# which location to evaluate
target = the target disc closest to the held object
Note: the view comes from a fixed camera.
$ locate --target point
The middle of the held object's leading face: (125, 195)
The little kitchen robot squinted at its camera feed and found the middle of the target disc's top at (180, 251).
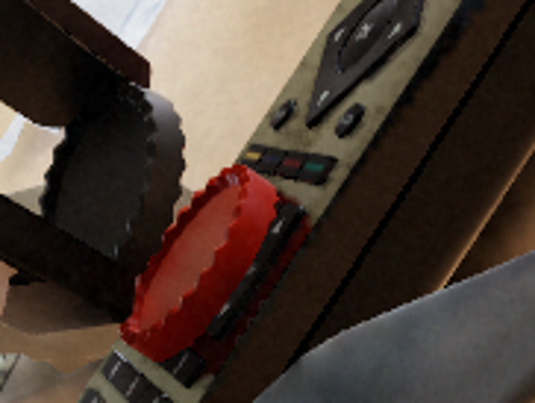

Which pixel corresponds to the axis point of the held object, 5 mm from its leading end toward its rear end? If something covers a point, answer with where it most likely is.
(98, 186)

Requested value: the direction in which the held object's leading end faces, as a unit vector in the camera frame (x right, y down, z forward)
[0.82, 0.26, 0.51]

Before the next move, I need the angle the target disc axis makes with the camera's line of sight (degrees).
74.6°

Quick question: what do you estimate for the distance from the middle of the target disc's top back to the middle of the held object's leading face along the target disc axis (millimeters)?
11.5 mm

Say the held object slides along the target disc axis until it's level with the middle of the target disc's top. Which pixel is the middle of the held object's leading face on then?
(184, 236)

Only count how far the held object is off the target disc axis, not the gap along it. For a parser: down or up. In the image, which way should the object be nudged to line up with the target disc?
down

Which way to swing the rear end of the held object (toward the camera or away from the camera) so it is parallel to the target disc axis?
Away

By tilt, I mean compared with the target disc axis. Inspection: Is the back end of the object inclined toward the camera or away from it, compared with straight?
The back end is inclined 17.7° toward the camera.

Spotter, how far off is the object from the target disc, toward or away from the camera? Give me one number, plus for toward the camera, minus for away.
-2.8 mm

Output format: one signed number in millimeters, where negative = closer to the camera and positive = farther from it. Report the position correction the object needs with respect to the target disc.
-2.8

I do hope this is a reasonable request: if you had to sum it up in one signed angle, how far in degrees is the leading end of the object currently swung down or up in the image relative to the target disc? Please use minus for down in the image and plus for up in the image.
+13.4°

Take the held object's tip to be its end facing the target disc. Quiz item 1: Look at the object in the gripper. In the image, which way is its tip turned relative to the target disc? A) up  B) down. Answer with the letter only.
A
